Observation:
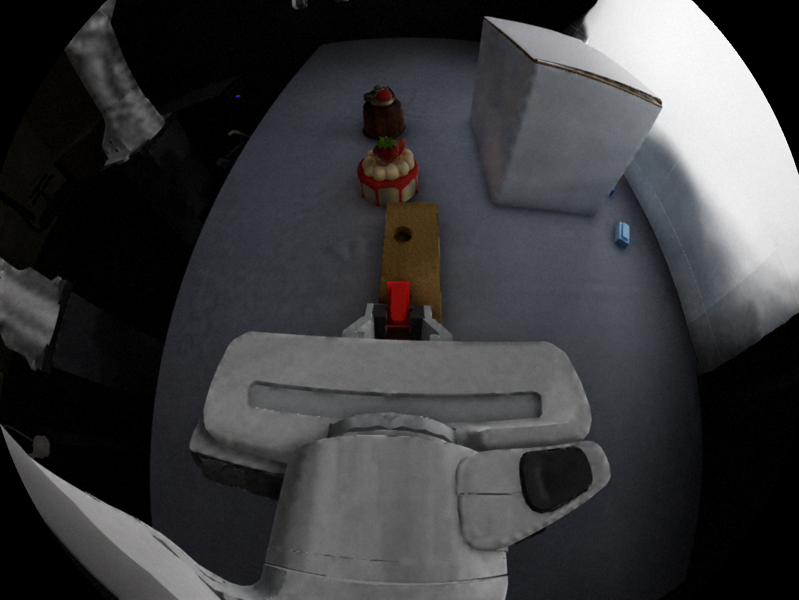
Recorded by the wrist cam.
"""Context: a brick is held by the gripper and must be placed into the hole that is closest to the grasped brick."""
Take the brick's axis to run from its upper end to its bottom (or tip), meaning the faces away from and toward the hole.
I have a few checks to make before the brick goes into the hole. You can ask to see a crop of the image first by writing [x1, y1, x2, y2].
[350, 260, 450, 360]
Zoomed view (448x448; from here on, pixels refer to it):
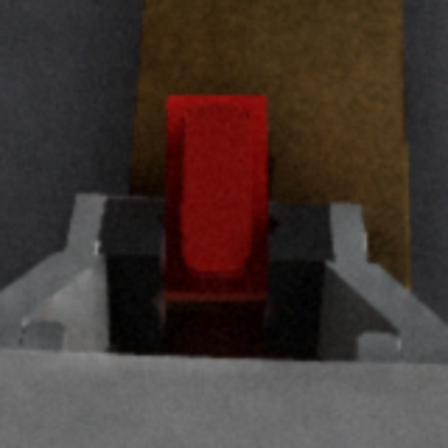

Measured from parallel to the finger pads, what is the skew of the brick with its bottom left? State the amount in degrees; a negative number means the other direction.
0

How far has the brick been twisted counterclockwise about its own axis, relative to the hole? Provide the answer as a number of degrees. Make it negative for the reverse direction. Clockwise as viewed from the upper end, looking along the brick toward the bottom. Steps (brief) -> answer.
Across its bottom, its midline runs from (168, 204) to (266, 204)
Matched to the hole, that would run from (168, 202) to (266, 206)
So it's rolled about 2° counterclockwise
Answer: 2

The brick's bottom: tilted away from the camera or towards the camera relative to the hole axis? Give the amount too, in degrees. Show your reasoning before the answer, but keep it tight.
If it were straight, the brick would be seen about 23° from end-on
It's seen about 11° from end-on
Its upper end leans 23 - 11 = 12° towards the camera, so its bottom points away from the camera
Answer: 12° away
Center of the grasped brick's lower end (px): (217, 204)
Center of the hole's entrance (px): (219, 218)
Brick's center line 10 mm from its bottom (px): (216, 192)
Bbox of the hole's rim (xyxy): [161, 129, 273, 313]
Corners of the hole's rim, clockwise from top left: (172, 129), (273, 131), (269, 313), (161, 310)
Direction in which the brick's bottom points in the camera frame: [0.01, 0.20, 0.98]
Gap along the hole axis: 7.1 mm
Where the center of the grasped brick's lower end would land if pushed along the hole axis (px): (218, 221)
